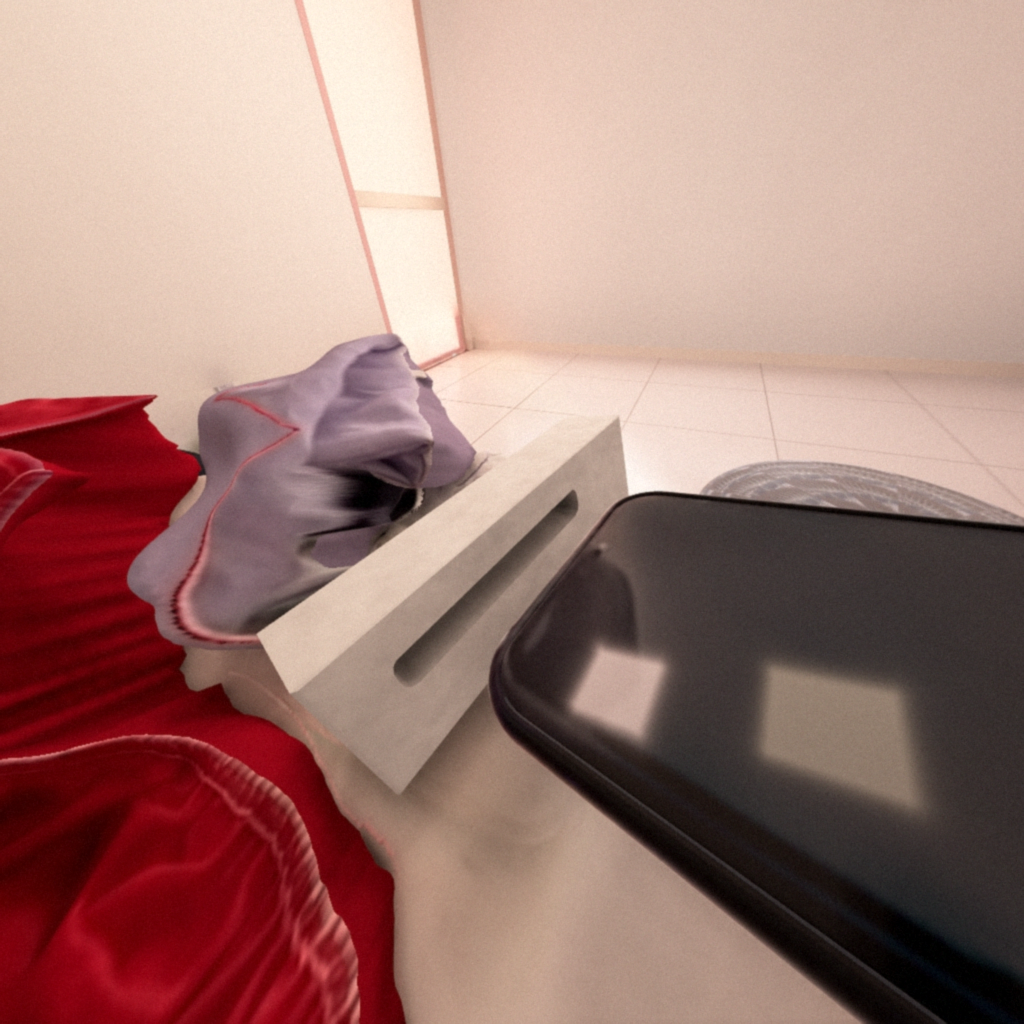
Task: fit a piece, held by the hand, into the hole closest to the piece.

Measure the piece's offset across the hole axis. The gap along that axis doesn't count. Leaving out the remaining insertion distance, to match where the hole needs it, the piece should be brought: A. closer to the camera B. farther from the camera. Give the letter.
A
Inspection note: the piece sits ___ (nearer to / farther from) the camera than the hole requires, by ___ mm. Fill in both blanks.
Farther from, 2.5 mm
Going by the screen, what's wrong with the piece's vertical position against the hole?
It's high
